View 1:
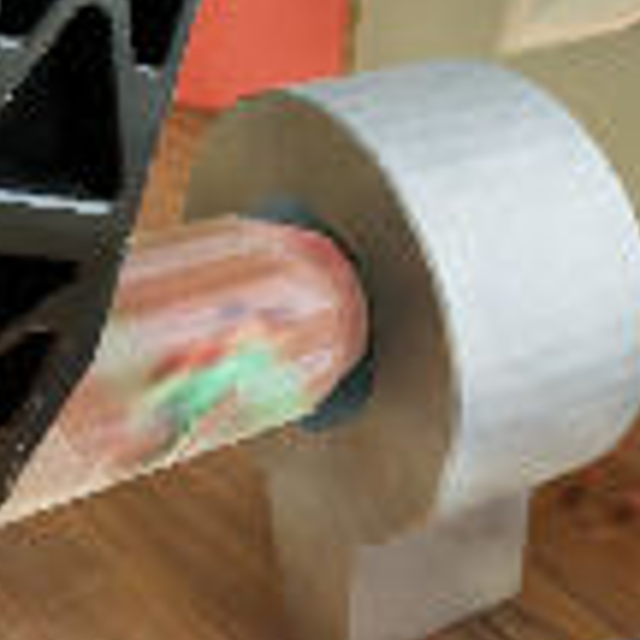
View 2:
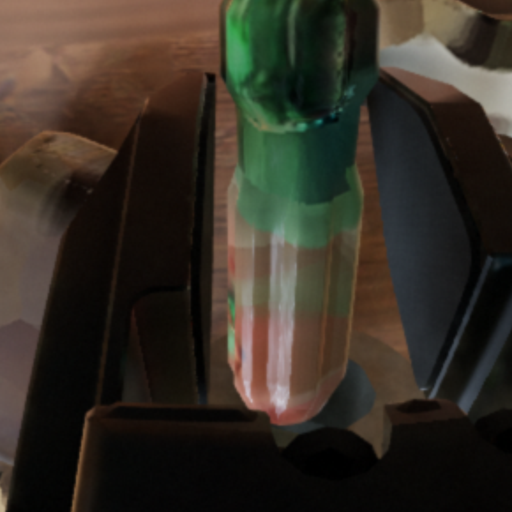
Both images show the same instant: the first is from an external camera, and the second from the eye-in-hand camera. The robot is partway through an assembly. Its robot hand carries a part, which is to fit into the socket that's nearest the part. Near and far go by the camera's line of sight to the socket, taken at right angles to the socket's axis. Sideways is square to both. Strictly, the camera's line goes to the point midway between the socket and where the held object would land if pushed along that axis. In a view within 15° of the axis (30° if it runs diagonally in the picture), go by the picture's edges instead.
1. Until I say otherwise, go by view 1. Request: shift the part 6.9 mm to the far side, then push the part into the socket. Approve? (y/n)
No. Tilt the part's back end 3° to the far side, pivoting on its leading end. Then make that move, and slide it straight in.
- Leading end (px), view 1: (323, 298)
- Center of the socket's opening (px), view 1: (296, 311)
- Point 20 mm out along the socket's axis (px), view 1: (143, 354)
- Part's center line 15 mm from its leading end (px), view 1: (211, 334)
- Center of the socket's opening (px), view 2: (309, 389)
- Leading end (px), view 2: (285, 401)
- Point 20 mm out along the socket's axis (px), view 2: (321, 313)
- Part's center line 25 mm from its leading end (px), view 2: (291, 301)
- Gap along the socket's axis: 0.6 mm
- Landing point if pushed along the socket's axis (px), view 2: (284, 403)
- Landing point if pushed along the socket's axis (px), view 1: (328, 297)
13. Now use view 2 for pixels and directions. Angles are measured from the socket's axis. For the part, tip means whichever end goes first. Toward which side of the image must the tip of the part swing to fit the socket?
Left
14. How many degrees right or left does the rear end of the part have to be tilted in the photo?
3° right.
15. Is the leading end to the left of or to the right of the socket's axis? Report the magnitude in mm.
4.5 mm left
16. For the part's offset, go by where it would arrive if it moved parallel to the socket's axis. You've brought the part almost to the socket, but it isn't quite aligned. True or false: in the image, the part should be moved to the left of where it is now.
False
